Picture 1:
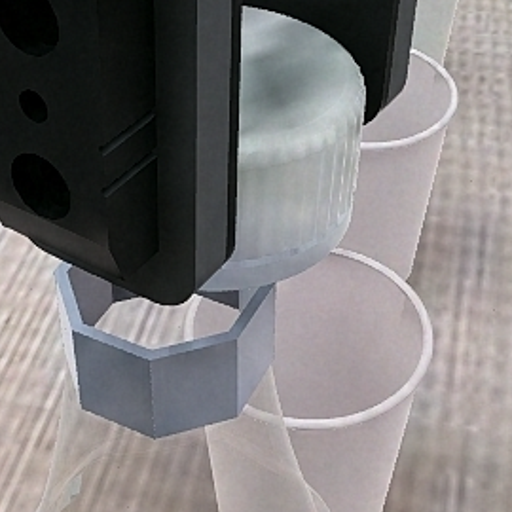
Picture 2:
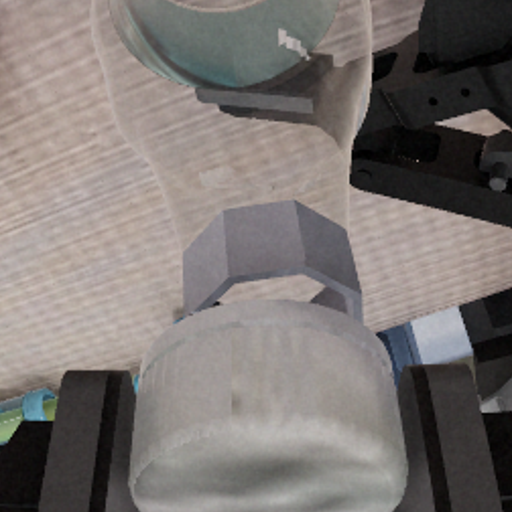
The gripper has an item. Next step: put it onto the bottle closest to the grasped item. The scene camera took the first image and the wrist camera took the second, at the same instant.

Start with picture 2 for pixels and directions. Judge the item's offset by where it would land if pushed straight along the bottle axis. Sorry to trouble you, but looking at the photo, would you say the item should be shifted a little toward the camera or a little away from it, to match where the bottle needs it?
away
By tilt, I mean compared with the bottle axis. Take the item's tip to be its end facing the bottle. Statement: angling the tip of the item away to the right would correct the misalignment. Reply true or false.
false
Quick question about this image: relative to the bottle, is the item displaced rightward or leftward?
It's displaced leftward.
